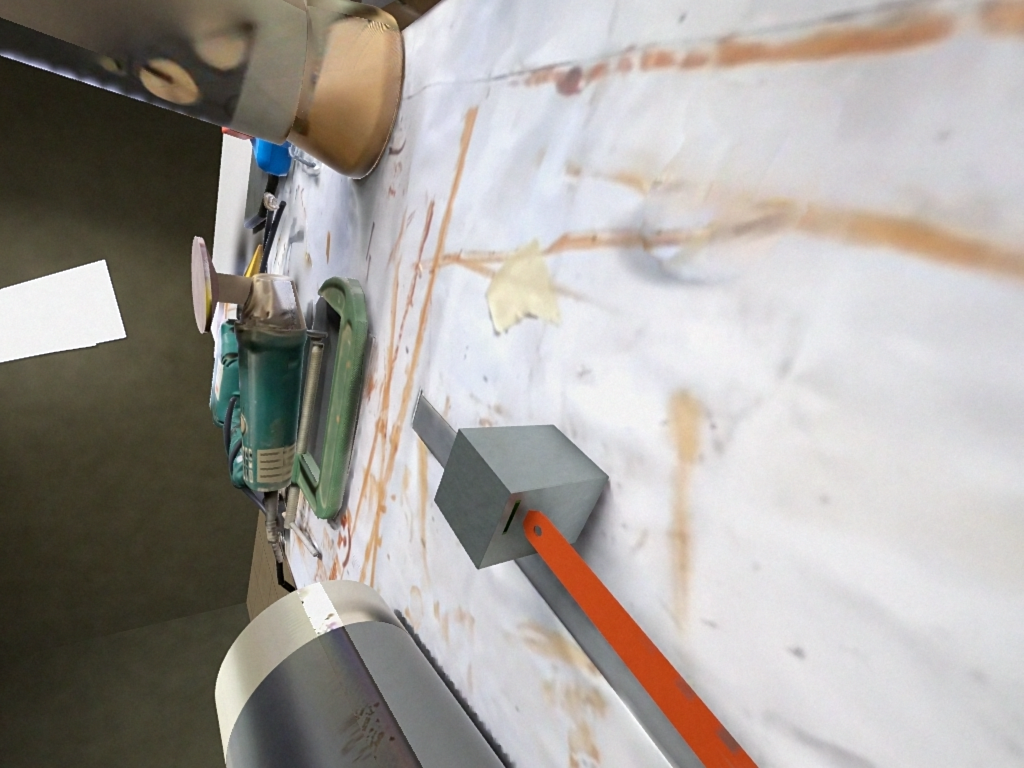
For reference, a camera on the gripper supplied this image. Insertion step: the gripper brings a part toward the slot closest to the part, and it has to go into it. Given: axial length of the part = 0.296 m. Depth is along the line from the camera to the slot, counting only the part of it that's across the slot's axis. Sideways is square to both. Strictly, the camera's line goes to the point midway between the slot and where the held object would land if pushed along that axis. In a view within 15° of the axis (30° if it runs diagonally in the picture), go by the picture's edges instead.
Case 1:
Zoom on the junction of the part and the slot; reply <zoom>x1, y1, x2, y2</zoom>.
<zoom>450, 430, 640, 620</zoom>
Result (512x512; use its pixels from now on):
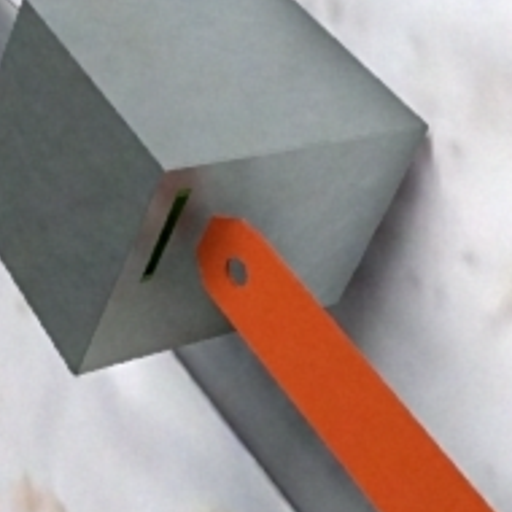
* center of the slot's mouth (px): (165, 236)
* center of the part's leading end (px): (206, 232)
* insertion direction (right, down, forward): [-0.54, -0.50, 0.68]
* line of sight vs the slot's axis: 59°
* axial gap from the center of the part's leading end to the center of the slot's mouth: 1.6 mm
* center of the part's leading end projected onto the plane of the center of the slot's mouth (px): (199, 223)
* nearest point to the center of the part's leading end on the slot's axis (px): (171, 245)

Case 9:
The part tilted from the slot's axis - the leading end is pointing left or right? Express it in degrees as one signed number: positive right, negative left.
0

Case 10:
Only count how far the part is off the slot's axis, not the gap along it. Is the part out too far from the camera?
Yes

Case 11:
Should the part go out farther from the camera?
No

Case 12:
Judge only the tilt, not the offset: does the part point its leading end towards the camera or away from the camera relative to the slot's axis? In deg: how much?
5° towards

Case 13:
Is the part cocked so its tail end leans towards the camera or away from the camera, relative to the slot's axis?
away
